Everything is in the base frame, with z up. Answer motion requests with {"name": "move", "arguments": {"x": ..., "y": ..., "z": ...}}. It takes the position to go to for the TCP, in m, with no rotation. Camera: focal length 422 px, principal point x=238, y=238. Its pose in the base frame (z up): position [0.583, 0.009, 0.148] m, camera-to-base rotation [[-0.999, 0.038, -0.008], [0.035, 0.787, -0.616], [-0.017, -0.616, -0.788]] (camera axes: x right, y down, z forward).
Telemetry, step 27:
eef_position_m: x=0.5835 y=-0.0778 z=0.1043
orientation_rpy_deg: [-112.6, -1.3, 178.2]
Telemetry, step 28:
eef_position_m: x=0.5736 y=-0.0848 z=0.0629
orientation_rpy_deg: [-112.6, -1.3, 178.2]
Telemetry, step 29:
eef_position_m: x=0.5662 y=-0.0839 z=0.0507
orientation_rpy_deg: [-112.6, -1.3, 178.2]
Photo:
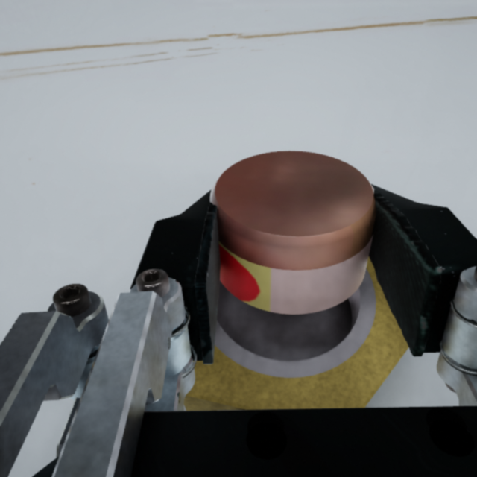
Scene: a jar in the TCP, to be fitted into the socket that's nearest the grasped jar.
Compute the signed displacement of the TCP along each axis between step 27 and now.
x=-0.0173 y=-0.0061 z=-0.0536
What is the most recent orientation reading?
[-112.6, -1.3, 178.2]
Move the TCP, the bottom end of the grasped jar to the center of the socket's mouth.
{"name": "move", "arguments": {"x": 0.5675, "y": -0.0784, "z": 0.0432}}
